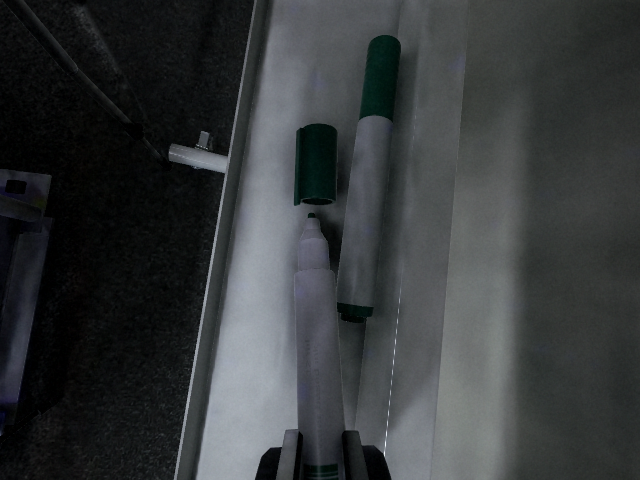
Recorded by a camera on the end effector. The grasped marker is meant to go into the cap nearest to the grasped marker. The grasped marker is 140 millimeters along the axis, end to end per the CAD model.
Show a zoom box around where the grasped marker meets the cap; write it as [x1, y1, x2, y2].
[260, 170, 360, 270]
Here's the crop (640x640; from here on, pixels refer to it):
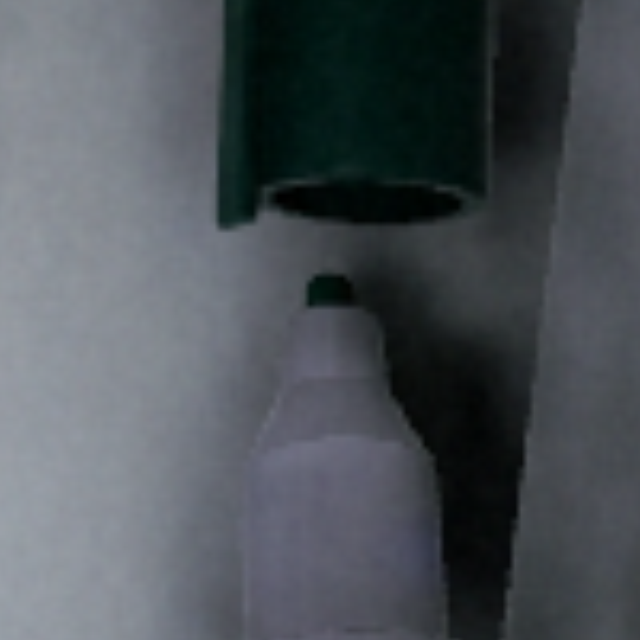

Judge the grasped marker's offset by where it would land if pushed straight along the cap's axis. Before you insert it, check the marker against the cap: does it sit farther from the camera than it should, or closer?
Farther

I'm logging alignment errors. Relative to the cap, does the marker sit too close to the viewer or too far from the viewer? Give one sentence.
It sits too far from the viewer.

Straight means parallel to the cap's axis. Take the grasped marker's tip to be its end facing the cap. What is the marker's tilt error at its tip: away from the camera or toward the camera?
The tip is off by 19.0° away from the camera.

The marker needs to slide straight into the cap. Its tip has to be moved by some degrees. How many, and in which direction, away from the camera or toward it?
19.0 degrees, toward the camera.

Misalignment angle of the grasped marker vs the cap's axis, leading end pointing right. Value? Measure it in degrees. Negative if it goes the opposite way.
-4.2

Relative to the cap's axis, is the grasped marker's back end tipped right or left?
right

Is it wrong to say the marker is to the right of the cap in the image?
Yes

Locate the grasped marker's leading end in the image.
(328, 276)

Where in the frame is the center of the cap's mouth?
(367, 202)

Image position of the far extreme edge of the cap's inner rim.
(365, 221)

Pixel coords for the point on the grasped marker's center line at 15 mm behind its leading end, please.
(337, 463)

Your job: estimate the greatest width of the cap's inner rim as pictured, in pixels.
193

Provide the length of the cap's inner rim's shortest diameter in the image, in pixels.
41

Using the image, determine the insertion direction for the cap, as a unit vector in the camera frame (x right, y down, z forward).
[0.03, -1.00, 0.08]

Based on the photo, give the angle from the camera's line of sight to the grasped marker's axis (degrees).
61.3

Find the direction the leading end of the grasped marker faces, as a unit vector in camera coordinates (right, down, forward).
[-0.05, -0.91, 0.40]

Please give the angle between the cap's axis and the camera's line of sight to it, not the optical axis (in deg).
78.1

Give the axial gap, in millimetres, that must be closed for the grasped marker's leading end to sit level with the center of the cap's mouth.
5 mm

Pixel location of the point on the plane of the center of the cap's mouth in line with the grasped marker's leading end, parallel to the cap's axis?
(330, 213)
